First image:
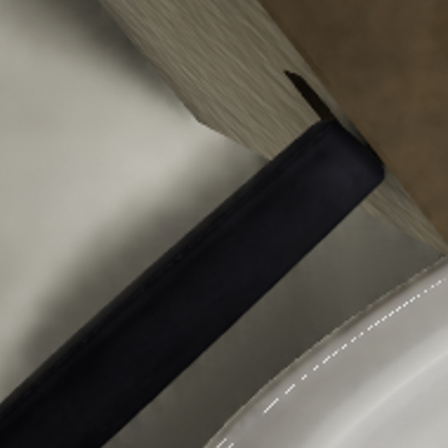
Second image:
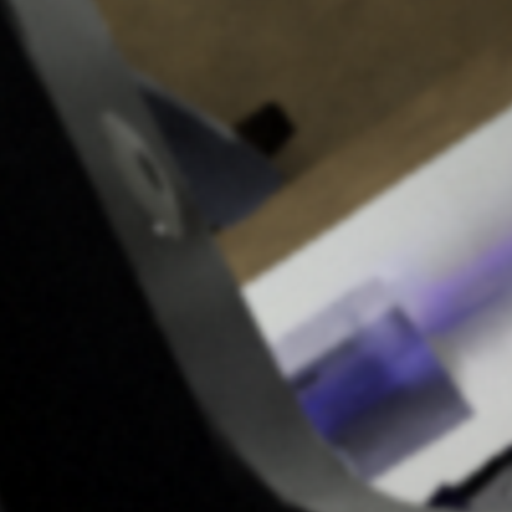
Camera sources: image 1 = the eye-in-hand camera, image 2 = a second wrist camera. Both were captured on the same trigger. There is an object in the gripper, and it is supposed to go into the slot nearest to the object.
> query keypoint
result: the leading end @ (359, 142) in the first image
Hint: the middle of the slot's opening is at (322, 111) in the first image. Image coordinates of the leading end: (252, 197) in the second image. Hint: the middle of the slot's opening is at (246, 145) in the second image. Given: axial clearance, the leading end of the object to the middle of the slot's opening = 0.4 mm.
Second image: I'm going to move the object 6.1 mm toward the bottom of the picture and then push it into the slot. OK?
No. That move goes the wrong way. Tilt the object's rear end 4° to the right and 4° toward the top of the picture, pivoting on its leading end. Twist it 5° clockwise, as seen from its rear end. Shift the object 6.1 mm toward the top of the picture. Then slide it straight in.
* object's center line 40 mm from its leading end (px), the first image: (78, 400)
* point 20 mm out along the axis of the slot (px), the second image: (201, 98)
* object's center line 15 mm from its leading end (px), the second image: (210, 177)
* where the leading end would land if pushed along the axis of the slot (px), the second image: (253, 197)
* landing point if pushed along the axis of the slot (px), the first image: (362, 140)
